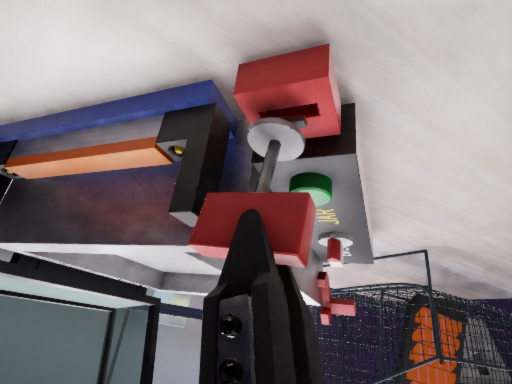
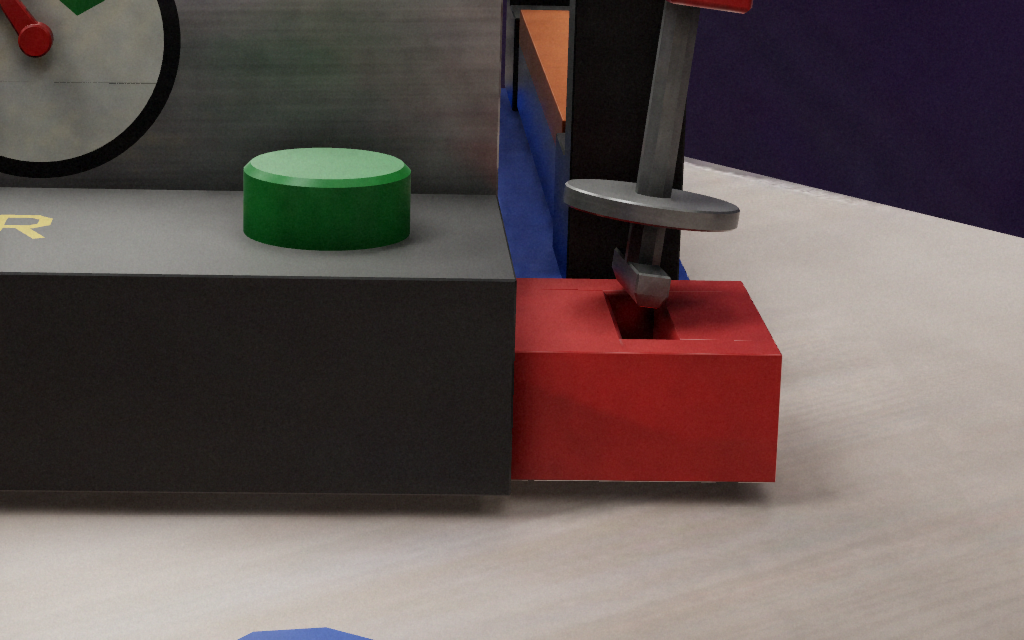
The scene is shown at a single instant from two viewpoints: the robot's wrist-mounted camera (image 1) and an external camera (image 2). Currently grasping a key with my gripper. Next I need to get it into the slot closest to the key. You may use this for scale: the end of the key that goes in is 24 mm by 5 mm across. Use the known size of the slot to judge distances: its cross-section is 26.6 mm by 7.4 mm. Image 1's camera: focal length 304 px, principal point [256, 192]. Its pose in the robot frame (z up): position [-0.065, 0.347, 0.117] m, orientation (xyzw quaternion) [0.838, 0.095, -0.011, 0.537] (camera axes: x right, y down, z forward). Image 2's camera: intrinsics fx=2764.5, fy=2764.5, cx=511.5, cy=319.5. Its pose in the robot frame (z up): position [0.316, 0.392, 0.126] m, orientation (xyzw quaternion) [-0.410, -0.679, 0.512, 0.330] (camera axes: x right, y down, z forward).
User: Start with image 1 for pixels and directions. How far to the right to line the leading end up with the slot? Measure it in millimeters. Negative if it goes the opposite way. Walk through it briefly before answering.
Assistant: Leading end at [282, 119], slot at [289, 114]
Gap along the axis ≈ 2.1 mm
Pushed straight in, it lands at [282, 115]
Its miss has a component of 6.5 px to the left
Scale that way ≈ 2.14 px/mm
Offset = 6.5 / 2.14 = 3.0 mm
=> +3.0
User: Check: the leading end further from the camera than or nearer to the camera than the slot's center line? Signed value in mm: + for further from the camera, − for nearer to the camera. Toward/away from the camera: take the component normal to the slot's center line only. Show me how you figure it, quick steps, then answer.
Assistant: Image 1: leading end at [282, 119], slot at [289, 114]
Image 2: leading end at [637, 294], slot at [640, 314]
Let g be the gap along the axis, d the offset away from image 1's camera, and s the offset to the right in image 1
s ≈ -3.0 mm
In image 1 it looks 2.4 mm out along the axis: 0.77 g + 0.64 d + 0.01 s = 2.4
In image 2 it looks -0.5 mm across the axis (right is positive): -0.97 d - 0.23 s = -0.5
Solving: g = 2.1 mm, d = 1.2 mm
=> +1.2
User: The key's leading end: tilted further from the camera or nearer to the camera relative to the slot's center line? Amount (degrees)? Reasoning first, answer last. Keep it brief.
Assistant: If it were straight, the key would be seen about 51° from end-on
It's seen about 47° from end-on
Its tail end leans 51 - 47 = 4° nearer to the camera, so its leading end points further from the camera
=> Further, 4 degrees
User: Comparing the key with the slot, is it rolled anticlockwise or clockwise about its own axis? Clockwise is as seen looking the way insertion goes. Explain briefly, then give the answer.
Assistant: Across its leading end, its midline runs from [259, 121] to [306, 116]
Matched to the slot, that would run from [259, 120] to [306, 117]
So it's rolled about 2° anticlockwise
=> Anticlockwise
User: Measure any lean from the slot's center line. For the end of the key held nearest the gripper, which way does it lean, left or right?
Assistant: left
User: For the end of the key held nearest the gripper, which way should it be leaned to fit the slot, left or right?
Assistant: right
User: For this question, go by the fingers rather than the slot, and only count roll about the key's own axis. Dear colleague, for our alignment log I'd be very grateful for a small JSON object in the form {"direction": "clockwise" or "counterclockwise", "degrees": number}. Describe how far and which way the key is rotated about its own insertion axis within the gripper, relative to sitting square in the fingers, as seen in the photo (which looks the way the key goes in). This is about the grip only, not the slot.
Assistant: {"direction": "clockwise", "degrees": 6}
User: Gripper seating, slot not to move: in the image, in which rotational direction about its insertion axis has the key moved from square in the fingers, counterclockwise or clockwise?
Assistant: Clockwise
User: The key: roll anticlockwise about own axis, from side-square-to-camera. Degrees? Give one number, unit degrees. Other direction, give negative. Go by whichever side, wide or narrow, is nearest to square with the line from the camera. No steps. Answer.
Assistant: +29
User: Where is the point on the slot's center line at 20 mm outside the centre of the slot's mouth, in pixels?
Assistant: [285, 150]
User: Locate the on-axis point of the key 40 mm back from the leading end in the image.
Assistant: [262, 190]
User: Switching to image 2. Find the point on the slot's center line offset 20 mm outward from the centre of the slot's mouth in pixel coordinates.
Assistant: [645, 180]
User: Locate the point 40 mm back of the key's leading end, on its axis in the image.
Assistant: [679, 25]
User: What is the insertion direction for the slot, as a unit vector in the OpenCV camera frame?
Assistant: [-0.03, 0.97, 0.26]
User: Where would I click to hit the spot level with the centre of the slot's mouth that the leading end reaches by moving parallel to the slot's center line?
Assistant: [636, 308]
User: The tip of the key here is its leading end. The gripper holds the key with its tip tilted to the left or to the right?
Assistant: The tip is tilted to the left.
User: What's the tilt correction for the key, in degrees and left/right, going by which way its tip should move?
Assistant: 6° right
